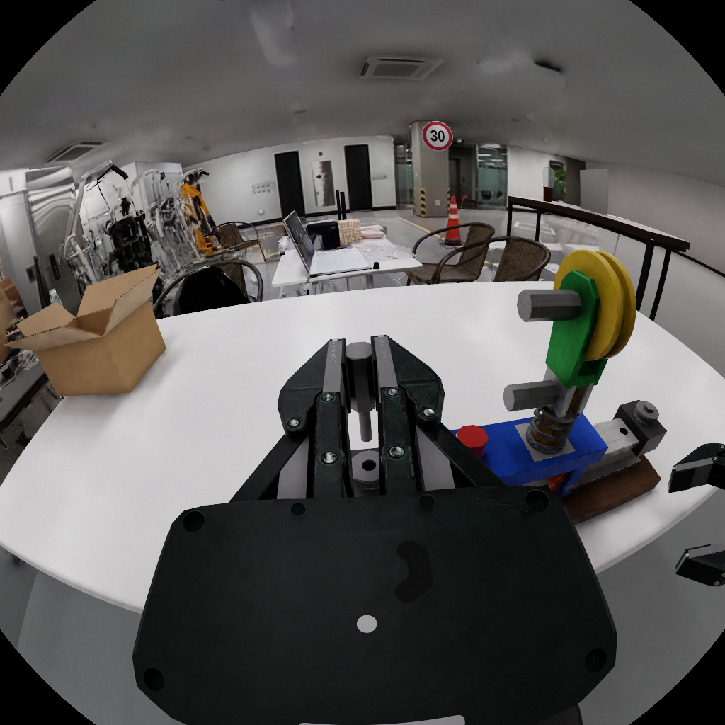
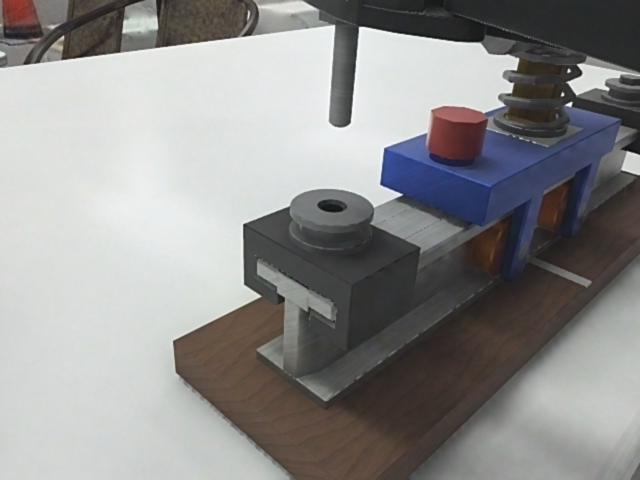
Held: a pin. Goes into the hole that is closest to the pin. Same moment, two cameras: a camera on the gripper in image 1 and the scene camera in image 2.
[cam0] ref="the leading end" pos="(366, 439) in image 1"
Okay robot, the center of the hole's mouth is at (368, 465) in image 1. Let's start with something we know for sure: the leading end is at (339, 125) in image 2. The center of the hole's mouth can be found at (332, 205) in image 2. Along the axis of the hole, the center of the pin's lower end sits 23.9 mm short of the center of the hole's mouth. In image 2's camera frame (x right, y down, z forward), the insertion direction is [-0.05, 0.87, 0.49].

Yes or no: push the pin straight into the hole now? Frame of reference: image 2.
Yes. It's lined up and straight, so guide it straight in.
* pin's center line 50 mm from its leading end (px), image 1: (359, 361)
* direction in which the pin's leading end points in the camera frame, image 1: [0.07, 0.83, 0.55]
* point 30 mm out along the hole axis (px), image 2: (339, 101)
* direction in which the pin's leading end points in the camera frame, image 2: [-0.06, 0.87, 0.49]
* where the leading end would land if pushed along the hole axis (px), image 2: (333, 206)
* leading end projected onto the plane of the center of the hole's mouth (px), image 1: (369, 465)
